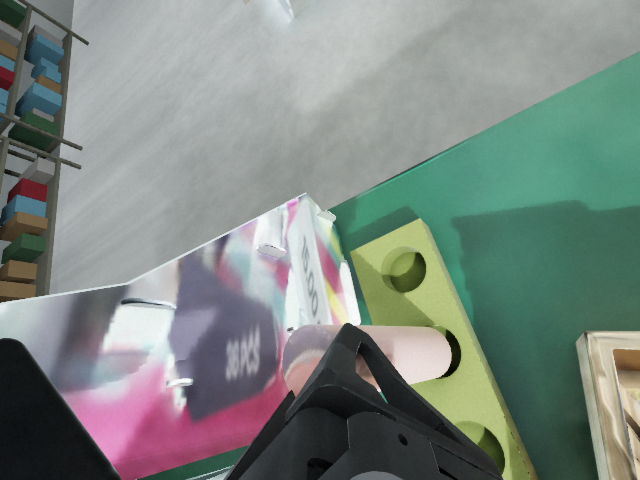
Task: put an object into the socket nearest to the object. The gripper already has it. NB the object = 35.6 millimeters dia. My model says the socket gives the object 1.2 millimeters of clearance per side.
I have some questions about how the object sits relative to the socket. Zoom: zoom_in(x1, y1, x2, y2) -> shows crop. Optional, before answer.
zoom_in(330, 260, 490, 420)
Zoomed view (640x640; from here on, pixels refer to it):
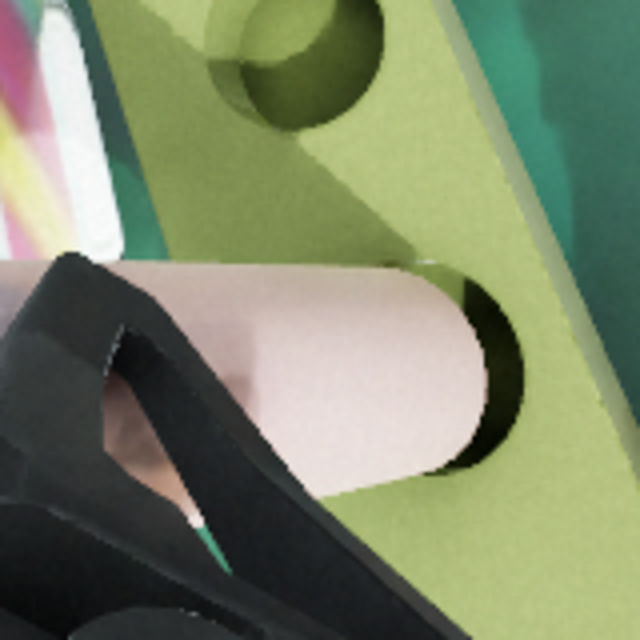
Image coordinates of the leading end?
(390, 369)
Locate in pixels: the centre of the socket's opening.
(415, 365)
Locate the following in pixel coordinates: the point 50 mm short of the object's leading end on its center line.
(253, 383)
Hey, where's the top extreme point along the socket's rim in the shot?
(399, 258)
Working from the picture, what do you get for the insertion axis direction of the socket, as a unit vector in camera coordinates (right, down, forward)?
[0.53, 0.24, 0.81]
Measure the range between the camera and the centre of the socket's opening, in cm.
28.4 cm
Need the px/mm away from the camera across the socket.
5.5
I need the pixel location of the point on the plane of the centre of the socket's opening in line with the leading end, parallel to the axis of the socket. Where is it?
(398, 368)
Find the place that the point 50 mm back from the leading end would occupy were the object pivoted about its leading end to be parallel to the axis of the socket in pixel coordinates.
(297, 375)
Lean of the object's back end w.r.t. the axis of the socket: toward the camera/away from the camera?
away
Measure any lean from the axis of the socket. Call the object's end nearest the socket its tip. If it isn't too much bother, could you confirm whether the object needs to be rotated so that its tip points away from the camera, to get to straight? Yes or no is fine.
Yes
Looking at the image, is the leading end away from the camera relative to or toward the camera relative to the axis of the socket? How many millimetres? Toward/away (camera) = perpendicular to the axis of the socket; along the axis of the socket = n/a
away, 3.2 mm
